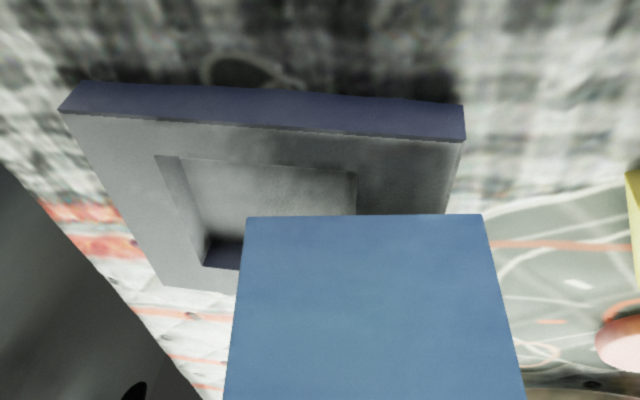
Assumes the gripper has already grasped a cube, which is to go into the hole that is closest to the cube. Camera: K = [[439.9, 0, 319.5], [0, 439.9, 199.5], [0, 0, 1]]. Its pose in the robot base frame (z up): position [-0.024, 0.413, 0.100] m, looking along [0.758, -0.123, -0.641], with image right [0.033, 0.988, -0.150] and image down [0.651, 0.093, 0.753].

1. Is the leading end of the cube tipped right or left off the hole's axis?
left

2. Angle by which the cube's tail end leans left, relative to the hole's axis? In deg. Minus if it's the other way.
-8

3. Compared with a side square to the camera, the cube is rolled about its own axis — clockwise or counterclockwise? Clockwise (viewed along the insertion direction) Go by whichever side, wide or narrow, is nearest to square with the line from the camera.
clockwise

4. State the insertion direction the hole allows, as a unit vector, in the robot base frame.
[0.00, 0.00, -1.00]

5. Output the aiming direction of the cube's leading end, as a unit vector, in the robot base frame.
[-0.08, -0.13, -0.99]

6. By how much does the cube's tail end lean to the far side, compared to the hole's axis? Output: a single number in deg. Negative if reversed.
3

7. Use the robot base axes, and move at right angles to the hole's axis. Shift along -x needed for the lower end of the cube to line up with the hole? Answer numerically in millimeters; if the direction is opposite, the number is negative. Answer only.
-1.5

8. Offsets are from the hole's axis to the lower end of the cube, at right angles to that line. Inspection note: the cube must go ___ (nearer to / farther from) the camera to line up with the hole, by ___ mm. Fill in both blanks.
Farther from, 6.8 mm

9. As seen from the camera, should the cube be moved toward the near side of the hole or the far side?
far

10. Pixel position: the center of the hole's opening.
[265, 227]

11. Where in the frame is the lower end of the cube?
[359, 269]

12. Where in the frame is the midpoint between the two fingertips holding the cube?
[366, 352]

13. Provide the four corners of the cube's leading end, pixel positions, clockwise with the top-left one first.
[245, 215], [482, 212], [439, 307], [275, 307]

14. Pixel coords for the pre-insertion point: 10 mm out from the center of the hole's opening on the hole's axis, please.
[258, 252]

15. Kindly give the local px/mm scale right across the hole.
3.0

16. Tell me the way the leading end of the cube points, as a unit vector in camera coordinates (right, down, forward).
[0.01, -0.81, 0.59]

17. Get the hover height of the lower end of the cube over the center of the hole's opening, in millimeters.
13.1

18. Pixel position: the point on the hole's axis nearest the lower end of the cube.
[256, 260]

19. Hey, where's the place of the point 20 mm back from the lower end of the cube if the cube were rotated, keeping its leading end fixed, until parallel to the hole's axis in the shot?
[352, 330]

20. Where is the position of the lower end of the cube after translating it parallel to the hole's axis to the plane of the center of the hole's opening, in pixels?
[363, 235]
